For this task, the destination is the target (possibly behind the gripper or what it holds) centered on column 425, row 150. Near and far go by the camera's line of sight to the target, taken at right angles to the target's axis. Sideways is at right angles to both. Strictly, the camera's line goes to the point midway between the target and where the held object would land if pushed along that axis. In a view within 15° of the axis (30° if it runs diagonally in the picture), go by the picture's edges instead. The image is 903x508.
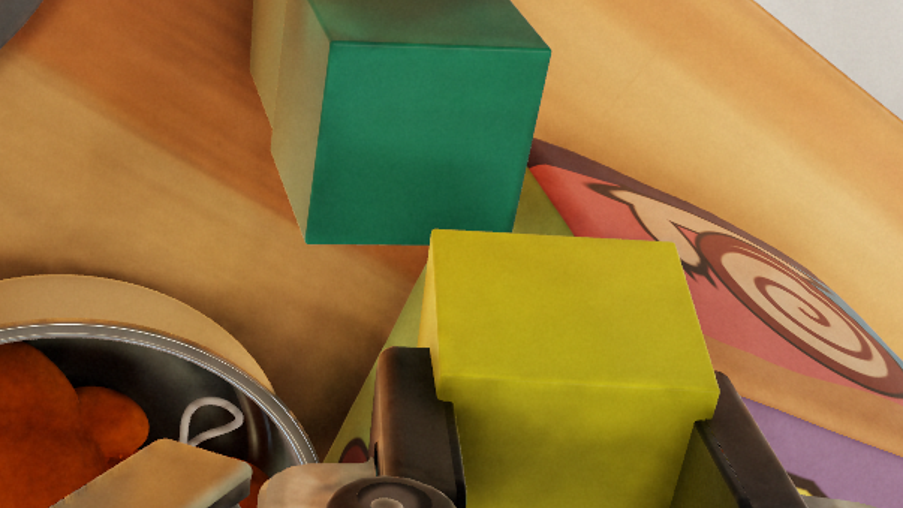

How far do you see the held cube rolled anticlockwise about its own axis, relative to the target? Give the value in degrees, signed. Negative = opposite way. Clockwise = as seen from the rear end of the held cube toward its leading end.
4
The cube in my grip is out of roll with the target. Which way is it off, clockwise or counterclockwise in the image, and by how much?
Counterclockwise, by 4°.
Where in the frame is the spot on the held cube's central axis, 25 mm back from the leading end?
[554, 468]
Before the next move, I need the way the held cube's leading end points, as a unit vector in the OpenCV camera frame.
[0.06, -0.63, 0.77]
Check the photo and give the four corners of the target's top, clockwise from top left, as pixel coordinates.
[330, 40], [555, 48], [510, 248], [303, 246]
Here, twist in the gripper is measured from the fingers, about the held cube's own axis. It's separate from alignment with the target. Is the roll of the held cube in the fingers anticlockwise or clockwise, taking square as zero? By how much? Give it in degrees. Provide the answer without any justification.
anticlockwise, 1°
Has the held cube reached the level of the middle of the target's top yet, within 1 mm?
no
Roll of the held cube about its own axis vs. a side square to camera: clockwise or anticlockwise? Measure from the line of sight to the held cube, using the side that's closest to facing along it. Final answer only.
clockwise
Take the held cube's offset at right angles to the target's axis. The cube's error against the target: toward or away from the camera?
Away
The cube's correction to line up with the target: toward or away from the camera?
Toward
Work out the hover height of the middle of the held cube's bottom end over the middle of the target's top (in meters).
0.0248 m
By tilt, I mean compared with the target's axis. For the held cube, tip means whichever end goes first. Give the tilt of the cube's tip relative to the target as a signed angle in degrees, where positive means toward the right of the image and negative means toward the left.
+12°
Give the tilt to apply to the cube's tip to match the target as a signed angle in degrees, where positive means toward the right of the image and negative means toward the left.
-12°
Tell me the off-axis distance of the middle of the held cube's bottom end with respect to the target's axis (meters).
0.0164 m
